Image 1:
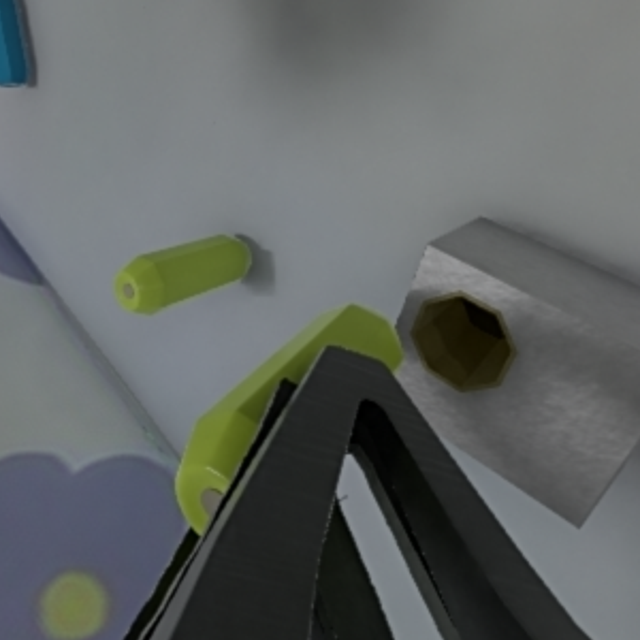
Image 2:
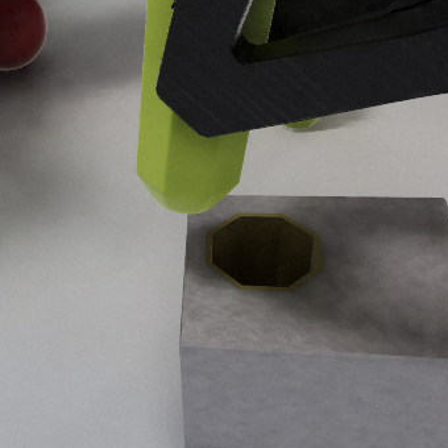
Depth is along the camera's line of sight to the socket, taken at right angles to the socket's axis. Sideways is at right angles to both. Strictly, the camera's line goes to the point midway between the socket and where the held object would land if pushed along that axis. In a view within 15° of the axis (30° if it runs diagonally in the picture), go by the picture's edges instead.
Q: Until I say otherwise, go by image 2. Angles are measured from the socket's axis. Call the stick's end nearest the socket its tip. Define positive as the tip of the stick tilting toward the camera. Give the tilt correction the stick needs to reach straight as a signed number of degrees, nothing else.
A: 2

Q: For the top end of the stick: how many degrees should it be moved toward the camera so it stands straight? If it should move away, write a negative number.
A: -2°

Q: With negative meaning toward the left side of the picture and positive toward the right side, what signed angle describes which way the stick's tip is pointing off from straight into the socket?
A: -7°

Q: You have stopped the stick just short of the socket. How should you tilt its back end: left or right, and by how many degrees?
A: Left, 7°

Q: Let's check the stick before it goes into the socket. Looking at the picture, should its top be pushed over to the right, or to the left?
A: Left

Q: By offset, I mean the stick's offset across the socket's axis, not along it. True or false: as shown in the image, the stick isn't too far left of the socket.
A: False

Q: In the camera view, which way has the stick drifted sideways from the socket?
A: To the left
